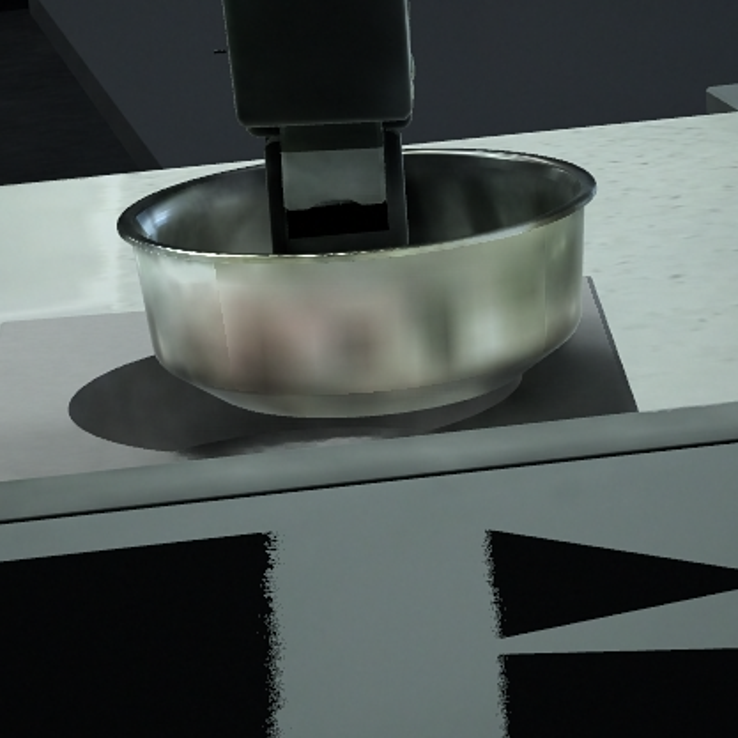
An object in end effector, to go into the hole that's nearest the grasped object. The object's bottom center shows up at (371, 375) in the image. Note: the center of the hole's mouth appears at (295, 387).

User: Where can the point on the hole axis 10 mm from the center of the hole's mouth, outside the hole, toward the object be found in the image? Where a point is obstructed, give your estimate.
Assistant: (290, 329)
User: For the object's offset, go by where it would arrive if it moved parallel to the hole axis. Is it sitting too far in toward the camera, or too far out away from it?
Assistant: Too far out away from it
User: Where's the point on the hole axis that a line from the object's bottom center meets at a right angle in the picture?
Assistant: (295, 385)
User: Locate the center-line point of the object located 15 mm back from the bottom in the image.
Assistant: (363, 287)
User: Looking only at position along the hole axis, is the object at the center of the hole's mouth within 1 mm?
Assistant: Yes
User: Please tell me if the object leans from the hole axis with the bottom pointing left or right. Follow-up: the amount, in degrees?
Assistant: 0 degrees
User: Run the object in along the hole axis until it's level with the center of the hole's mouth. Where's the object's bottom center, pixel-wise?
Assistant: (371, 377)
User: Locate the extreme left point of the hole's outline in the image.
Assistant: (68, 406)
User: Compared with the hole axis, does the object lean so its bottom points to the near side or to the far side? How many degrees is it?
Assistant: 0 degrees
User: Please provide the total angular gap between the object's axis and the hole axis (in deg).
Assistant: 1
